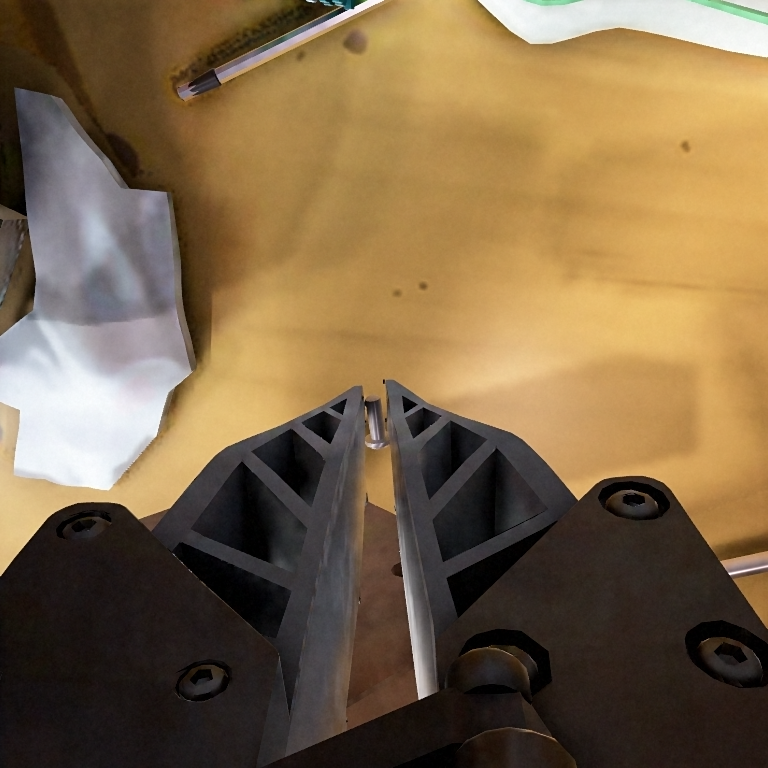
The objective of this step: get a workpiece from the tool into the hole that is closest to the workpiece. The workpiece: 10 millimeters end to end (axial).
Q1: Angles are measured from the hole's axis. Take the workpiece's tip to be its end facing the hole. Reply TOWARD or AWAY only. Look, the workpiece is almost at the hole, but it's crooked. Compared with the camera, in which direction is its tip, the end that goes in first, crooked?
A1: AWAY

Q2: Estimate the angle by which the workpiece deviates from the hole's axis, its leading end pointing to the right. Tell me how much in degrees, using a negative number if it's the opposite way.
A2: 1

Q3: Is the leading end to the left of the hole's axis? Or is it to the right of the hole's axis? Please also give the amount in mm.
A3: left, 1.8 mm

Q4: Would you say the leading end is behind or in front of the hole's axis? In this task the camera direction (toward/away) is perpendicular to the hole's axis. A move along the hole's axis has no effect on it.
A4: in front

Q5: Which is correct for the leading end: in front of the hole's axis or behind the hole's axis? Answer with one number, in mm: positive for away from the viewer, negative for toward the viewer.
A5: -4.1

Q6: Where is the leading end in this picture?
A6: (380, 446)

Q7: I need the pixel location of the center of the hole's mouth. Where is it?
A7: (406, 568)

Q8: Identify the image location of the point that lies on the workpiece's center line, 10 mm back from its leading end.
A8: (372, 395)

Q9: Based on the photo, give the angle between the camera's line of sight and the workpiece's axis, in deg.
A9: 64 degrees

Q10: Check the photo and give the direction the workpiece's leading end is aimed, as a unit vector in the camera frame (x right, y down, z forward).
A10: [0.14, 0.93, 0.35]

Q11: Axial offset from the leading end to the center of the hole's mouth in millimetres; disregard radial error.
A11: 27.6 mm

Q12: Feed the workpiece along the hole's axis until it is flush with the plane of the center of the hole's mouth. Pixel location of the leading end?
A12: (398, 580)
